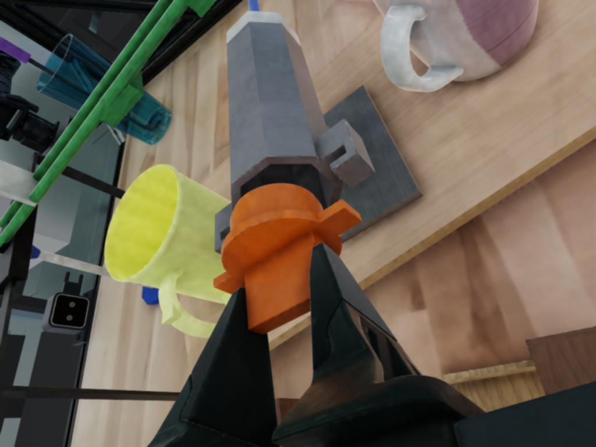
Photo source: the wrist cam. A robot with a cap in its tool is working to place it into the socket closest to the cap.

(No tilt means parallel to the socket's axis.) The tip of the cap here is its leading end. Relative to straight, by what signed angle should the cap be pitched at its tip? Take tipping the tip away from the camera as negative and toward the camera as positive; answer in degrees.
-3°
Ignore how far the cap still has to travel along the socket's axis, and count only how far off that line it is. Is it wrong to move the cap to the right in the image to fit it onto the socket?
No
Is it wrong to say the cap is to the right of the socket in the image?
Yes
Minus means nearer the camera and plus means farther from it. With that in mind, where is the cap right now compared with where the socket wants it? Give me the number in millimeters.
-2.8 mm
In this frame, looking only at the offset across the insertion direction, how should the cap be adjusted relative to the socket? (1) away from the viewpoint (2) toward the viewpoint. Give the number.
1
